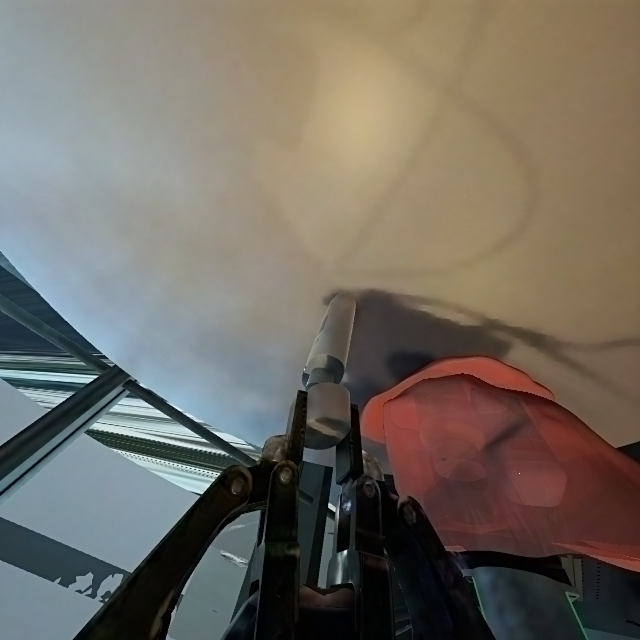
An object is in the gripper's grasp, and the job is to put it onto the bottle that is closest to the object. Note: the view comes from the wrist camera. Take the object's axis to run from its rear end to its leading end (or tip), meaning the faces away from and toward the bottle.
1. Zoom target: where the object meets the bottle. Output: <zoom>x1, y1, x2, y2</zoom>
<zoom>270, 350, 370, 450</zoom>
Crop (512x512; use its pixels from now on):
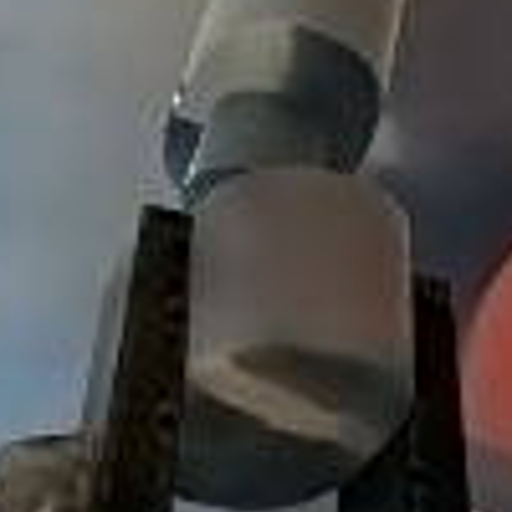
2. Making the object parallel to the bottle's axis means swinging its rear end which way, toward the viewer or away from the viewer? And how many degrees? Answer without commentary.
Toward, 5°
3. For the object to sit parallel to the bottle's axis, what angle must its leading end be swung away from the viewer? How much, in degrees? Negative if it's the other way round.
+5
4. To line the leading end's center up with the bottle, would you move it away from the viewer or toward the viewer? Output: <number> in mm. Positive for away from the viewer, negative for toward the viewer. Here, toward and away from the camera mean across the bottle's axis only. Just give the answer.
+3.5
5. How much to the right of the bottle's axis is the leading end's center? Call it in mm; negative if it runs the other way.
+5.2
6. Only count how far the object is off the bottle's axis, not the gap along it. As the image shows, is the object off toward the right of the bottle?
Yes
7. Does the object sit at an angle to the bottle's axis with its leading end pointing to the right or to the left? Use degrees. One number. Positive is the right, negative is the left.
-10
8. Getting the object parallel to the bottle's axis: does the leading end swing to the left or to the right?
Right
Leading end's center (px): (272, 267)
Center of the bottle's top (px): (245, 213)
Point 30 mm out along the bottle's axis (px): (183, 430)
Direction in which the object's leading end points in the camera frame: [0.07, -0.64, 0.77]
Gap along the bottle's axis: 9.1 mm
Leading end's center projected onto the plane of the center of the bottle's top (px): (287, 208)
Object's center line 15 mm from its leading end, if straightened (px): (245, 379)
